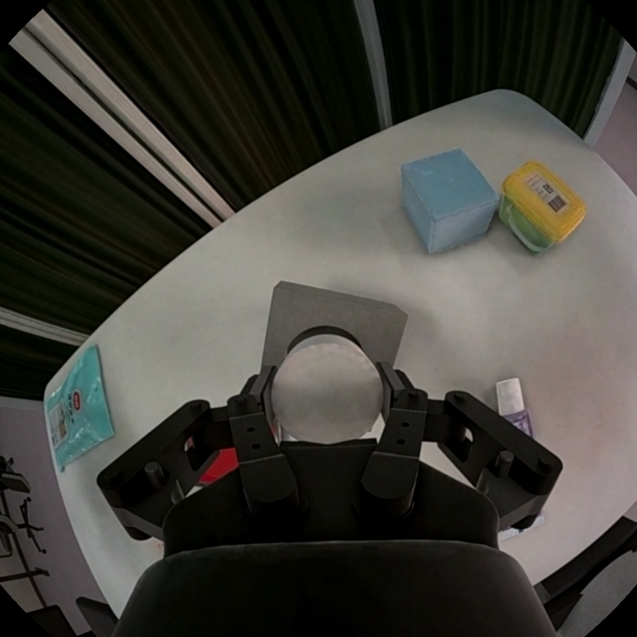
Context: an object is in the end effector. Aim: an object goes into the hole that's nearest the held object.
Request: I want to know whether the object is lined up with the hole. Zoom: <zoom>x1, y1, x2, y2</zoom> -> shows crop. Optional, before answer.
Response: <zoom>260, 210, 480, 430</zoom>
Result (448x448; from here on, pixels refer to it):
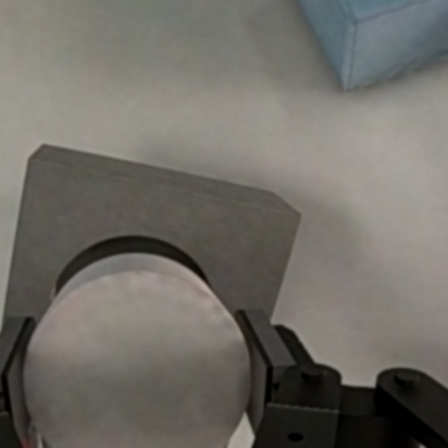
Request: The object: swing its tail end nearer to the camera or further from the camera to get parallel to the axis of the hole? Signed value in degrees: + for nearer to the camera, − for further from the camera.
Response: -11
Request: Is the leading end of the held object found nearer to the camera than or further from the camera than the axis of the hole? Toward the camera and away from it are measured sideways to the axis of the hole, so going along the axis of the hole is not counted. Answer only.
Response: Nearer
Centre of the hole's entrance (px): (132, 315)
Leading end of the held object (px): (135, 343)
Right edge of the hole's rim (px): (215, 310)
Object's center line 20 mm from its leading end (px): (136, 364)
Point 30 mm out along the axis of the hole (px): (134, 355)
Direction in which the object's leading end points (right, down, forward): [0.01, -0.06, 1.00]
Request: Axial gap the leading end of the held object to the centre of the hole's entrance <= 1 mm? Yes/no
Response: No
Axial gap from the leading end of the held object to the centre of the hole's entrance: 34.3 mm
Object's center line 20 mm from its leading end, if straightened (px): (137, 377)
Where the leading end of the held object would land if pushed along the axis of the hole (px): (132, 299)
